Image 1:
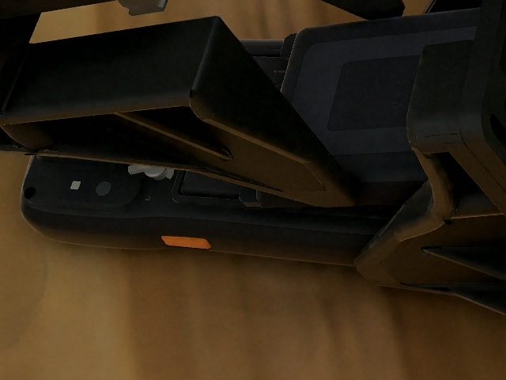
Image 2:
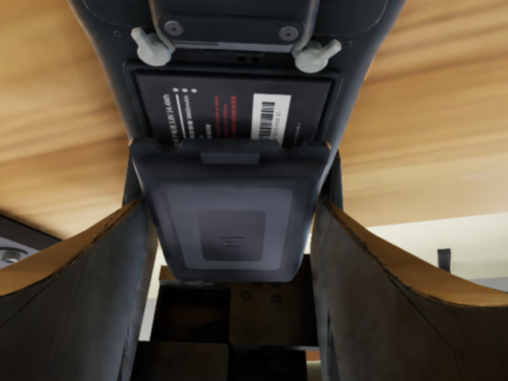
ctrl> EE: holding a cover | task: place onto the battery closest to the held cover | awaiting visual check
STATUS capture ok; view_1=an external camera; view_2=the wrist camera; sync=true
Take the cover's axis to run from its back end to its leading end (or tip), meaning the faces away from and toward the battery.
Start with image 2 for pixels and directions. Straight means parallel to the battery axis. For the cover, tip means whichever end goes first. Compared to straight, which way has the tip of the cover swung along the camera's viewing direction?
Away from the camera

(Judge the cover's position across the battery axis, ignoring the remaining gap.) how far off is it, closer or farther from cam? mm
farther, 30.1 mm
